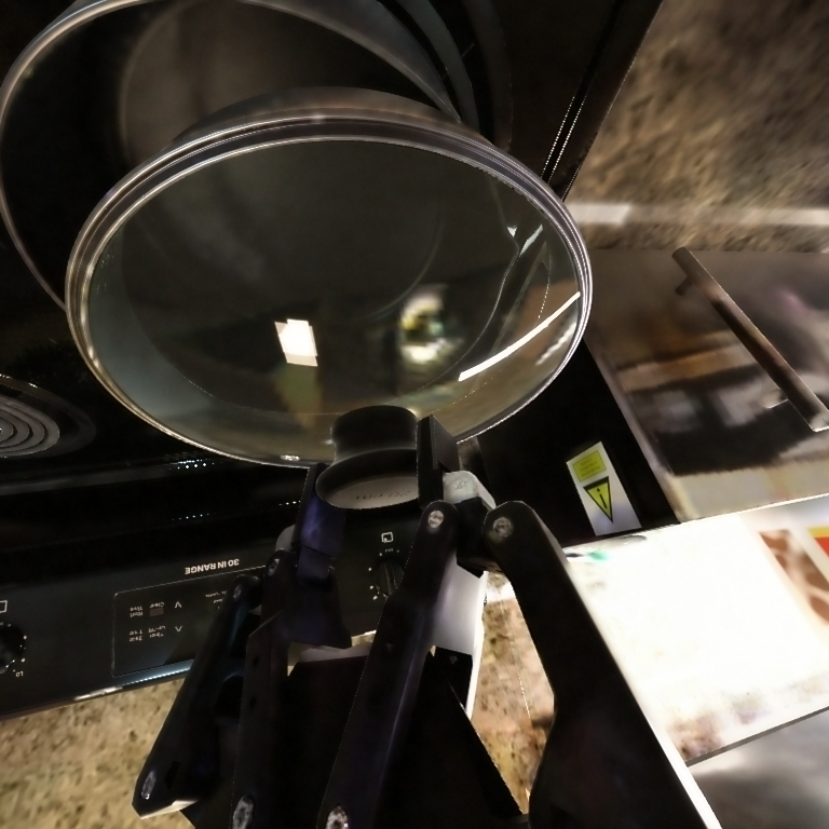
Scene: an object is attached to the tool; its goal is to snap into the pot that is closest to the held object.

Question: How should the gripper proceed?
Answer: Shift the object 24.9 mm to the left and 7.5 mm nearer to the camera. Then guide it straight in.
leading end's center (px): (364, 343)
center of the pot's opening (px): (313, 317)
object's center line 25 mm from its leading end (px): (369, 380)
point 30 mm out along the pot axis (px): (315, 363)
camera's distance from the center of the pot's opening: 17.7 cm
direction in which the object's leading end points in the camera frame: [-0.17, -0.87, 0.47]
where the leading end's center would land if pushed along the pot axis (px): (362, 326)
